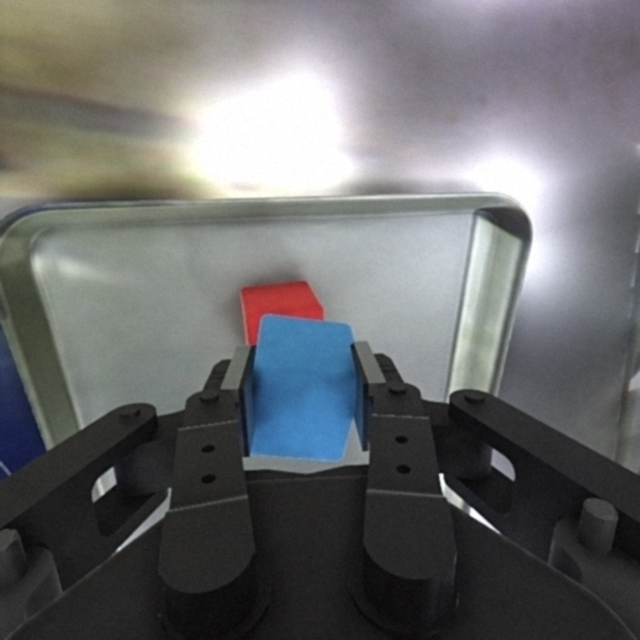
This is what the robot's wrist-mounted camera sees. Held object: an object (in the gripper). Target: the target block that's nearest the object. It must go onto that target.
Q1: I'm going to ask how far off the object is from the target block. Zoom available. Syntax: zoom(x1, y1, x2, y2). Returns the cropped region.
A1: zoom(200, 230, 470, 500)
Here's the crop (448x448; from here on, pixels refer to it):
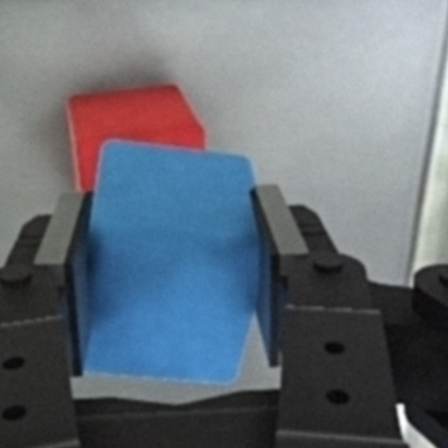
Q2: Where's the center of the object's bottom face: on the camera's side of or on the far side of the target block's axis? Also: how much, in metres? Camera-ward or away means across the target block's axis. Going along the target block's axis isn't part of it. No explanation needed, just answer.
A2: 0.0131 m to the camera's side
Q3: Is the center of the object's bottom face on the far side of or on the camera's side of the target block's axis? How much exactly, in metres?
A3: 0.0131 m to the camera's side
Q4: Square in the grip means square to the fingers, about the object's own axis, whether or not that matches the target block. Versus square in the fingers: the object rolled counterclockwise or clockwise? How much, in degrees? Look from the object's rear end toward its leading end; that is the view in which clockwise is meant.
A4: 10.2° clockwise
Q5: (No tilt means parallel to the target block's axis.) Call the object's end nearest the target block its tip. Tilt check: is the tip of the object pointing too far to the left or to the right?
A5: right
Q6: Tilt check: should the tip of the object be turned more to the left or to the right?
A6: left
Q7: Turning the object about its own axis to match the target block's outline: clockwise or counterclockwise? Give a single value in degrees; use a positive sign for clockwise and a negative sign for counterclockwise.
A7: -10.6
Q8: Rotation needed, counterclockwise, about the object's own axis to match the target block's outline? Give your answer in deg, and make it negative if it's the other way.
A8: 10.6
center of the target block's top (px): [146, 199]
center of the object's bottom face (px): [166, 213]
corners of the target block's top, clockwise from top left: [78, 145], [205, 129], [207, 246], [91, 265]
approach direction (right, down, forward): [-0.24, -0.43, 0.87]
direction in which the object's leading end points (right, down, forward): [-0.05, -0.47, 0.88]
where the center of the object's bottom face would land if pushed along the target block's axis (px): [144, 156]
